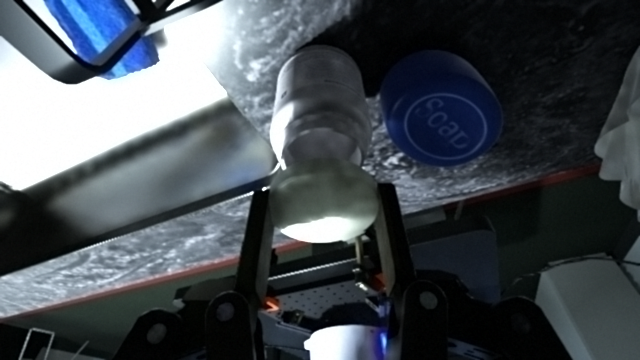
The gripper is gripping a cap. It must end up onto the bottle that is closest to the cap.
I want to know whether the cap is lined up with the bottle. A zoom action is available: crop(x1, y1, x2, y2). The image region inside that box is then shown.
crop(230, 120, 390, 280)
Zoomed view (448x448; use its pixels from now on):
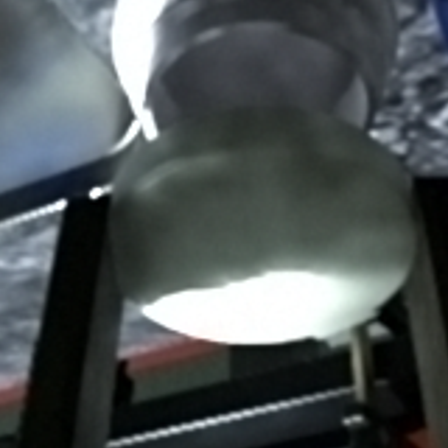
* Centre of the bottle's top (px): [259, 115]
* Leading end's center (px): [260, 216]
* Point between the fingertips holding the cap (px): [261, 214]
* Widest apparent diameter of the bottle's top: 238 px
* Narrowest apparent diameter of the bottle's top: 169 px
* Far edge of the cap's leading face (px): [262, 303]
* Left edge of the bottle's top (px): [140, 118]
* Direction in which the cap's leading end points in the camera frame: [-0.03, -0.72, 0.69]
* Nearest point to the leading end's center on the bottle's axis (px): [261, 209]
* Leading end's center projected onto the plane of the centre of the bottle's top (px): [257, 122]
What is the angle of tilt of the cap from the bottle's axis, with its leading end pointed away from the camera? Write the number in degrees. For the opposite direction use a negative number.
+2
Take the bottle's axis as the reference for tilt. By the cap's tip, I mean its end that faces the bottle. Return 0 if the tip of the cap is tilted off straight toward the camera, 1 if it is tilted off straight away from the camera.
1
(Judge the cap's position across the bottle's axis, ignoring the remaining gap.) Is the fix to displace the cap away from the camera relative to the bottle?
No
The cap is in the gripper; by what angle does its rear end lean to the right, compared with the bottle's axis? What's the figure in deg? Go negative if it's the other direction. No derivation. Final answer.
+1
